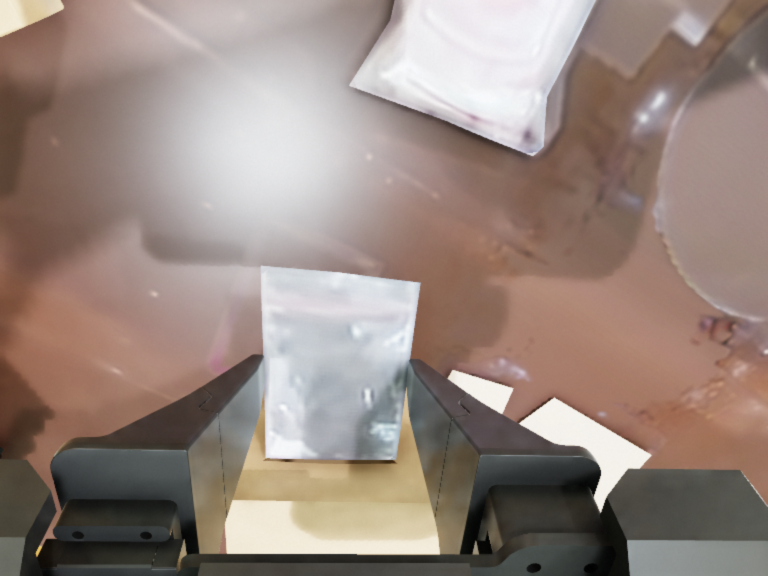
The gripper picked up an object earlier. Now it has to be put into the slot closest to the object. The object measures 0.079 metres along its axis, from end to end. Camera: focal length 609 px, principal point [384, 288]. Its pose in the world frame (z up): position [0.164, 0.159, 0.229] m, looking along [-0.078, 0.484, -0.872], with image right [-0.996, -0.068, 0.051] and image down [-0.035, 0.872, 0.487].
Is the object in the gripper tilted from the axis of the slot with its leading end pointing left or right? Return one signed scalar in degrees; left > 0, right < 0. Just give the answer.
-1.1
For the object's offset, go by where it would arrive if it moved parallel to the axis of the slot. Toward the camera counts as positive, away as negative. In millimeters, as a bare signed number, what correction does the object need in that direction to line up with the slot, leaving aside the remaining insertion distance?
-3.1
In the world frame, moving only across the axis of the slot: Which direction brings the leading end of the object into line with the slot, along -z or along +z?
-z
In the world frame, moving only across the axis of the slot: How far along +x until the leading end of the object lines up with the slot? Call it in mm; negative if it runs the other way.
0.2
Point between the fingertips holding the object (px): [338, 365]
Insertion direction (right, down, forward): [-0.08, 0.87, 0.48]
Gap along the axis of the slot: 3.6 mm
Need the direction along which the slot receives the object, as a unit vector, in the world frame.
[0.01, 1.00, 0.00]
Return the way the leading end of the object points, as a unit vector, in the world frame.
[-0.01, 1.00, 0.00]
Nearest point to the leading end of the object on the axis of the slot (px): [331, 453]
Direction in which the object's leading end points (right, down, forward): [-0.06, 0.87, 0.49]
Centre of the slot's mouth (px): [330, 460]
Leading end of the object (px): [331, 459]
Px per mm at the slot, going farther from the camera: 2.0
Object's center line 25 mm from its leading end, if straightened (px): [334, 406]
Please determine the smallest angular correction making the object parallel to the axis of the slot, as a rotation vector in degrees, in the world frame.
[0, 0, -1]
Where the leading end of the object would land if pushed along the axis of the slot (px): [331, 466]
